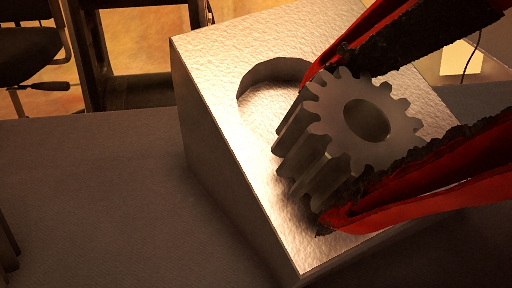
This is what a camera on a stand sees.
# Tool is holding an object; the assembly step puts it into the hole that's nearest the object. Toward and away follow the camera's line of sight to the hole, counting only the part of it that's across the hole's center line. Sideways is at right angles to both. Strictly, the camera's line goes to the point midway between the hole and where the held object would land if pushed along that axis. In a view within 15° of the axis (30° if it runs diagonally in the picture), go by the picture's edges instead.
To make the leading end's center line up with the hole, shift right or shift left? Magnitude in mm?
Left, 20.6 mm
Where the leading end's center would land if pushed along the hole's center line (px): (321, 173)
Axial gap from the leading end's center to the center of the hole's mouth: 8.6 mm
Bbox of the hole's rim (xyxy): [236, 57, 350, 152]
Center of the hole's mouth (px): (294, 101)
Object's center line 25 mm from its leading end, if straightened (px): (352, 123)

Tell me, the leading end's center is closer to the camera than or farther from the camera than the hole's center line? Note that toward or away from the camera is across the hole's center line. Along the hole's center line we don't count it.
Closer

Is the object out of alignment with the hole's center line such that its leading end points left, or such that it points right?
Left

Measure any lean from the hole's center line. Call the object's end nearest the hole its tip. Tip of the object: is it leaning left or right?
Left.
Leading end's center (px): (328, 162)

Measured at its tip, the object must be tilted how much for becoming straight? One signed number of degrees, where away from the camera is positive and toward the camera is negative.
+8°

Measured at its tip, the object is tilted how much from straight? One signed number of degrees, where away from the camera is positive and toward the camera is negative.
-8°
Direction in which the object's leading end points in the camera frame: [-0.32, 0.53, 0.79]
